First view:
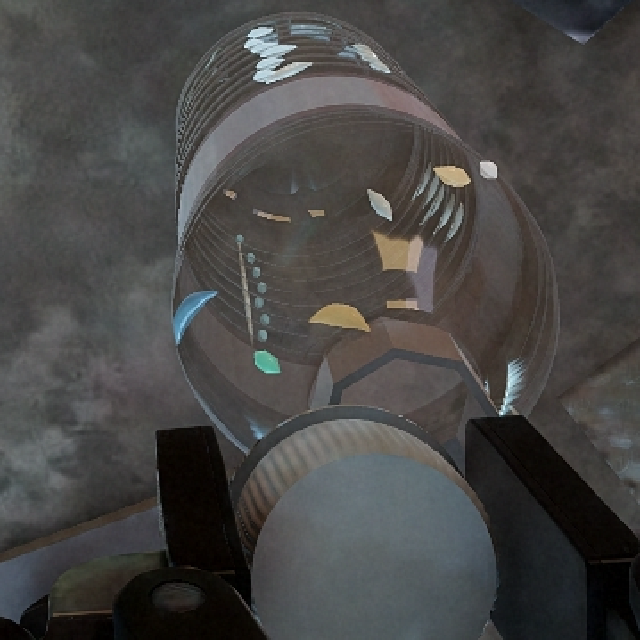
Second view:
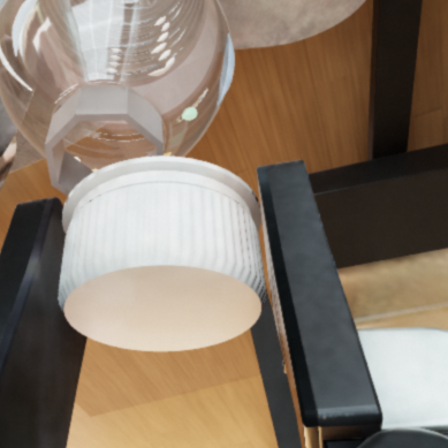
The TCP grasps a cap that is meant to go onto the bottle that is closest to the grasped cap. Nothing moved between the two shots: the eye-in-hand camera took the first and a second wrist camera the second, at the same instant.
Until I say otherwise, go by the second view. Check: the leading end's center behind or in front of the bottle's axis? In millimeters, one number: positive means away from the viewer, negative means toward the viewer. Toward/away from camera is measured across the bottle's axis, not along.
-5.1

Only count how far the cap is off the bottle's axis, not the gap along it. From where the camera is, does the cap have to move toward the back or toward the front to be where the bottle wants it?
back

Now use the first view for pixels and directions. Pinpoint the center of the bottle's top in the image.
[408, 432]

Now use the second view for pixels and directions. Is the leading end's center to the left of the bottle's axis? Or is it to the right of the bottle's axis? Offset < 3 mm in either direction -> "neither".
Right

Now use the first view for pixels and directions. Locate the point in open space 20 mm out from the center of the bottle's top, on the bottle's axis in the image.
[436, 504]

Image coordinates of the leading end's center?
[346, 530]

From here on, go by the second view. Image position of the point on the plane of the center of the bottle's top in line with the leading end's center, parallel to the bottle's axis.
[157, 144]

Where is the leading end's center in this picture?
[161, 221]

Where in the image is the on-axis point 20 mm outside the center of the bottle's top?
[99, 235]

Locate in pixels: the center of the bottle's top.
[105, 164]

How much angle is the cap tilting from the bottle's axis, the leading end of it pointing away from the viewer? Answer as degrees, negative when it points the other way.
-12

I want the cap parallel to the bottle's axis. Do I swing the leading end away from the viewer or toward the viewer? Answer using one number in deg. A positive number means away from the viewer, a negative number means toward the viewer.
12

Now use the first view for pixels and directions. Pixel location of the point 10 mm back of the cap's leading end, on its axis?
[363, 558]

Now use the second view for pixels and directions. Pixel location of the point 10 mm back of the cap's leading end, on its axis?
[162, 278]

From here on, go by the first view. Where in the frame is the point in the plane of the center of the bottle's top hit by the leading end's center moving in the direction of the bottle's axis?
[326, 447]
